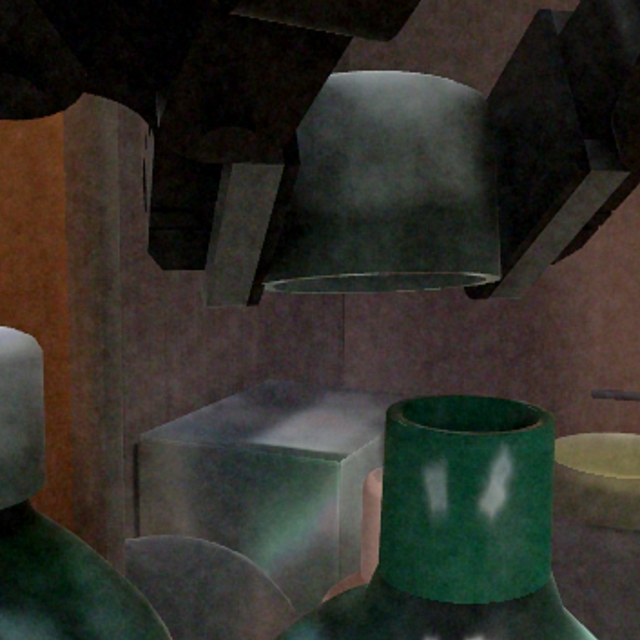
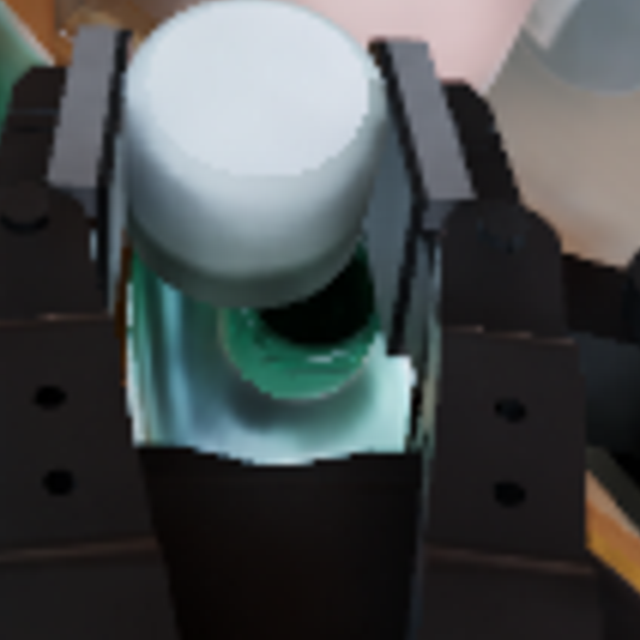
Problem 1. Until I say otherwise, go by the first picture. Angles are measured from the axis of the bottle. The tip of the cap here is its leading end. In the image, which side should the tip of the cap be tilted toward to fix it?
Left
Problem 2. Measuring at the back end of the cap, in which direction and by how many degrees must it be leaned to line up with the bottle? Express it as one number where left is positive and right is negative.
-4°
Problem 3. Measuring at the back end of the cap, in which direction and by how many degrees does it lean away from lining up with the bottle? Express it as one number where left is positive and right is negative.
+4°
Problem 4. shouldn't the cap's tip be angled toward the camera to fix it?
no
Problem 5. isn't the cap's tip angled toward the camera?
yes
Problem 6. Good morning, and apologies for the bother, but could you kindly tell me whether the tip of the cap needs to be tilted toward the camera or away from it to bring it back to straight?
Away
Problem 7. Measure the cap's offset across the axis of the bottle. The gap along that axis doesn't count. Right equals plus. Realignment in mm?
12 mm
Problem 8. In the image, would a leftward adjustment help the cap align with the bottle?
No
